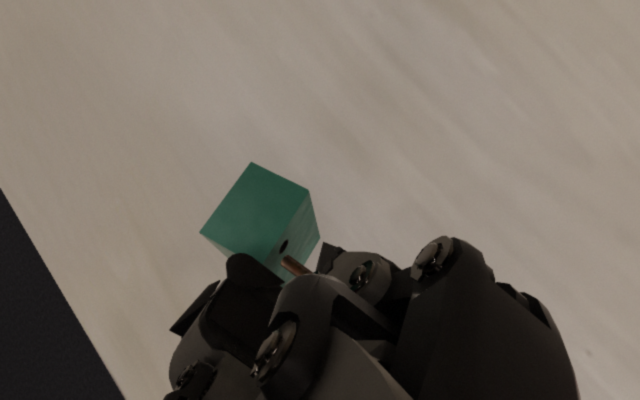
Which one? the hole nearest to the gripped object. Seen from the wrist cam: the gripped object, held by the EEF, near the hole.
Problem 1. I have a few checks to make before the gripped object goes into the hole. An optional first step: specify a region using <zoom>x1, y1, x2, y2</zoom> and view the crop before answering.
<zoom>240, 200, 340, 300</zoom>
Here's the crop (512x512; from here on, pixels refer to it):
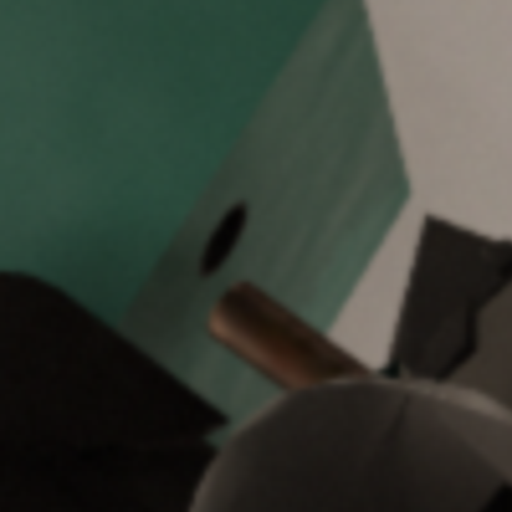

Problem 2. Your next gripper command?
Tilt the gripped object's rear end 6° up in the image and 2° closer to the camera, pivoting on its leading end. Move the gripped object 4.1 mm up in the image and 0.8 mm farther from the camera. Then slide it straight in.
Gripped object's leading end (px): (223, 304)
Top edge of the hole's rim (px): (242, 206)
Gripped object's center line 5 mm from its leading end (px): (278, 344)
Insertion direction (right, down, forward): [-0.86, -0.43, 0.28]
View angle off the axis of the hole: 72°
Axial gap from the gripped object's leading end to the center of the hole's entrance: 2.7 mm
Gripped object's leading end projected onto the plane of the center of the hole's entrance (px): (193, 286)
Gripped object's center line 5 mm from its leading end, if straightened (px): (281, 337)
